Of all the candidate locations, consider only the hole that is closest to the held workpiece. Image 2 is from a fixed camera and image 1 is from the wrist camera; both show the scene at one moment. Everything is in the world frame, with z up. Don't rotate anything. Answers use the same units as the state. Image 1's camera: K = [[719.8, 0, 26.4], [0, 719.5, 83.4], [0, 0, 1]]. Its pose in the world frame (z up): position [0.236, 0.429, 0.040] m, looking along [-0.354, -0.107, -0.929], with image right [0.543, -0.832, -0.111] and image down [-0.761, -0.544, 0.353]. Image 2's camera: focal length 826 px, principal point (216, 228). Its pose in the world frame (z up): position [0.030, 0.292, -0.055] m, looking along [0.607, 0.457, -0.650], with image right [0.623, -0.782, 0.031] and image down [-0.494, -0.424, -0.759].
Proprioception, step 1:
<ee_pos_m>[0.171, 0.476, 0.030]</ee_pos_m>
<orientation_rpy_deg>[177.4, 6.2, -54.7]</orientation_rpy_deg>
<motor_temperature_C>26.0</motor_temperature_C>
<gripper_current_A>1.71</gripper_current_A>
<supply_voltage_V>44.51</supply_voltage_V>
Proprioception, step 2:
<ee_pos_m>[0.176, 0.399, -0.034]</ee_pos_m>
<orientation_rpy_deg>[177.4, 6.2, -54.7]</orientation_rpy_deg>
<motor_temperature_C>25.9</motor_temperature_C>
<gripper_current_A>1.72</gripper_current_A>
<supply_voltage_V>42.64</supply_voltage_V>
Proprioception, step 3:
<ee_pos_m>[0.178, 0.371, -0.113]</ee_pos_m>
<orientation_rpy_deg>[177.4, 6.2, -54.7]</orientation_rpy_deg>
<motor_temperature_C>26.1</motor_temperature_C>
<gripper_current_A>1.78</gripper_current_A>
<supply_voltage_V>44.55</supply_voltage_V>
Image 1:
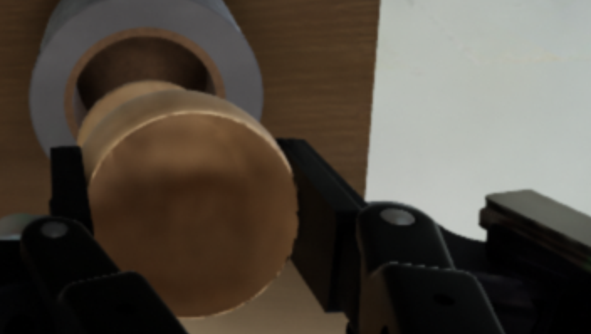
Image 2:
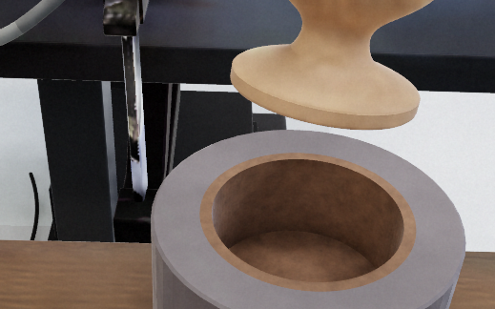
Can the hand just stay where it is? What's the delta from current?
[0.000, 0.000, 0.000]
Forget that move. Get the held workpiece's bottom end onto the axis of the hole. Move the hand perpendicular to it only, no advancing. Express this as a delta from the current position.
[0.000, 0.000, 0.000]
